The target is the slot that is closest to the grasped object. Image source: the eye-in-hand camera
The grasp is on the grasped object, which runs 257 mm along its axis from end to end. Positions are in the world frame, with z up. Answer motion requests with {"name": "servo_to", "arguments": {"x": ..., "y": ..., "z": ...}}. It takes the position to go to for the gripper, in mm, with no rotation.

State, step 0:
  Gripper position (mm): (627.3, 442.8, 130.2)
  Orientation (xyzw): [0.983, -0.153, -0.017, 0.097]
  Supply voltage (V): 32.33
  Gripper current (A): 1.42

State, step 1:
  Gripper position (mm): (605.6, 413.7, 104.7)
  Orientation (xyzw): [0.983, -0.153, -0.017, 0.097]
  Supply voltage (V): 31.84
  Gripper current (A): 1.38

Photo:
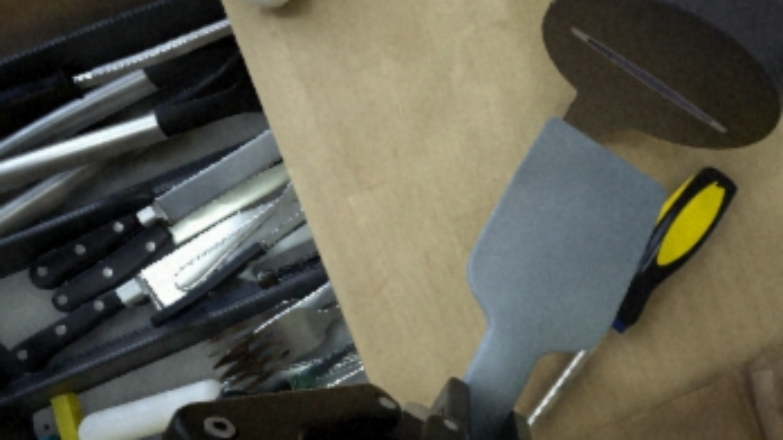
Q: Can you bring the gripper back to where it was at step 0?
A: {"name": "servo_to", "arguments": {"x": 627.3, "y": 442.8, "z": 130.2}}
